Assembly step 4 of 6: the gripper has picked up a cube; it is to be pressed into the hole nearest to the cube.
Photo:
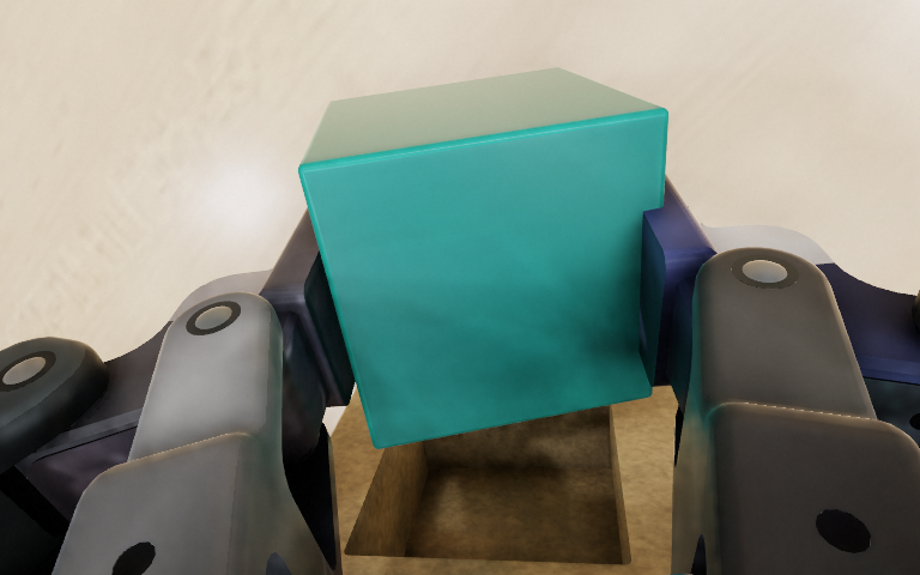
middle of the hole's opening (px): (494, 454)
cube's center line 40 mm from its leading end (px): (466, 133)
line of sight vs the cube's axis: 55 deg
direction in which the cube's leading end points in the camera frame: [0.12, 0.87, 0.48]
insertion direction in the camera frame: [0.15, 0.89, 0.42]
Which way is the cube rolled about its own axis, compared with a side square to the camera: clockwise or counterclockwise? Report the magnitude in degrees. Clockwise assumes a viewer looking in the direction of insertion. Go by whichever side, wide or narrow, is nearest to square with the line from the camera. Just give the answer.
counterclockwise, 7 deg
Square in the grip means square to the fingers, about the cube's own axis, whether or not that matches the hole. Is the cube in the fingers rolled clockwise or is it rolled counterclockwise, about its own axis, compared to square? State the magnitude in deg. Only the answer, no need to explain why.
counterclockwise, 10 deg
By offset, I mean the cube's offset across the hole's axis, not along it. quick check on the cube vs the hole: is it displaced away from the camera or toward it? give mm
away from the camera, 5.9 mm
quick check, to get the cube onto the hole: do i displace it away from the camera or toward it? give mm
toward the camera, 5.9 mm
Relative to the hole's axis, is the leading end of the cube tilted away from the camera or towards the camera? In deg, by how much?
away, 4 deg
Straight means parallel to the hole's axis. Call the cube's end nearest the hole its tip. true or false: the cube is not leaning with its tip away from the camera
false
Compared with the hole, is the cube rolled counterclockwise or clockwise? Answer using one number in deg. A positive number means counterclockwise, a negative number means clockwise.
16
